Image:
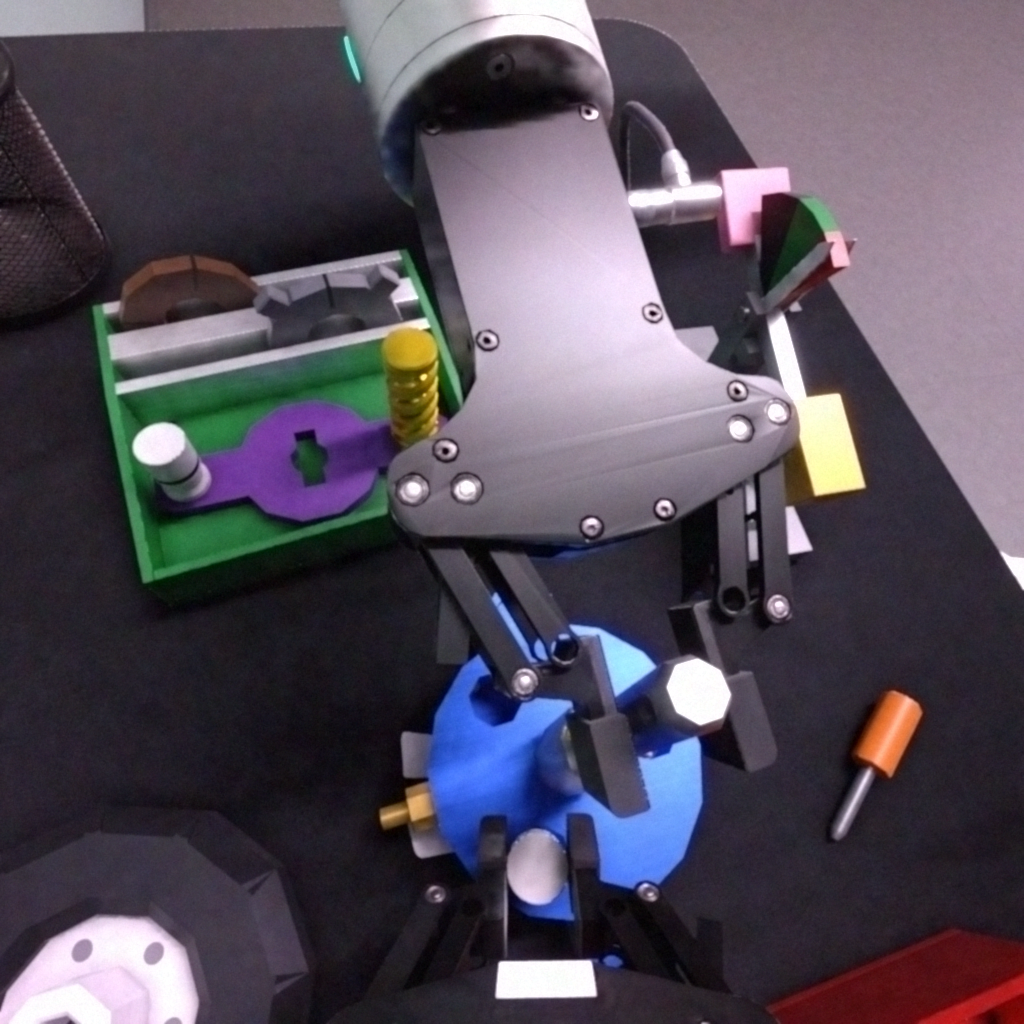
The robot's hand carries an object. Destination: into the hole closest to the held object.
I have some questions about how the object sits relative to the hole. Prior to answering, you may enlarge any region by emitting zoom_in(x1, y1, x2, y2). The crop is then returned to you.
zoom_in(470, 770, 620, 920)
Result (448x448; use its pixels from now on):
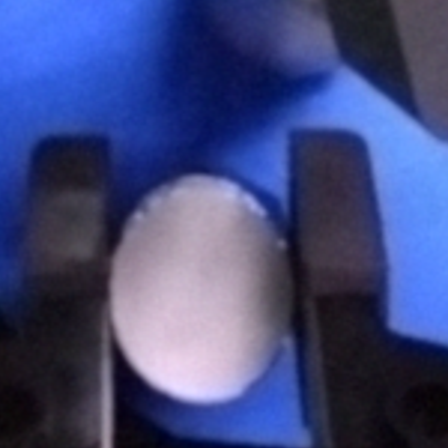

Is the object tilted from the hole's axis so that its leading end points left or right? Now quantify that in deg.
right, 7.5 deg

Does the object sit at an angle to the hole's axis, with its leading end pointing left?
no

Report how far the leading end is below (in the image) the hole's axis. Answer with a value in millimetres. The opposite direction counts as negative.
0.3

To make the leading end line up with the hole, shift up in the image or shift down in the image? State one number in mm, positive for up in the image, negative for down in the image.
0.3

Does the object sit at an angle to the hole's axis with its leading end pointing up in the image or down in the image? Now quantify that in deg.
up, 1.6 deg

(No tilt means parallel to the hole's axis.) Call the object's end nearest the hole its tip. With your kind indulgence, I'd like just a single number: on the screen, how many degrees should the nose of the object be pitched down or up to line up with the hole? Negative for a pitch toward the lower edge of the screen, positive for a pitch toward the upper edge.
-1.6°

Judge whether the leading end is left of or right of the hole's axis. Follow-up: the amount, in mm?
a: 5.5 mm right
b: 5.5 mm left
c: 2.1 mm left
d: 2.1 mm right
c

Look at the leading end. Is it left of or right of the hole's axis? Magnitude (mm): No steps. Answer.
left, 2.1 mm
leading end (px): (198, 266)
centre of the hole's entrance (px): (213, 261)
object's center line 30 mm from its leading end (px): (201, 291)
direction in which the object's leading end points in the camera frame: [0.03, 0.42, 0.91]

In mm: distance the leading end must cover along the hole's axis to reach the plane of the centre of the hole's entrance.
Hard to tell when looking along the axis: about 0 to 19 mm. A side view would settle it.
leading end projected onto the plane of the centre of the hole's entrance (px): (195, 265)
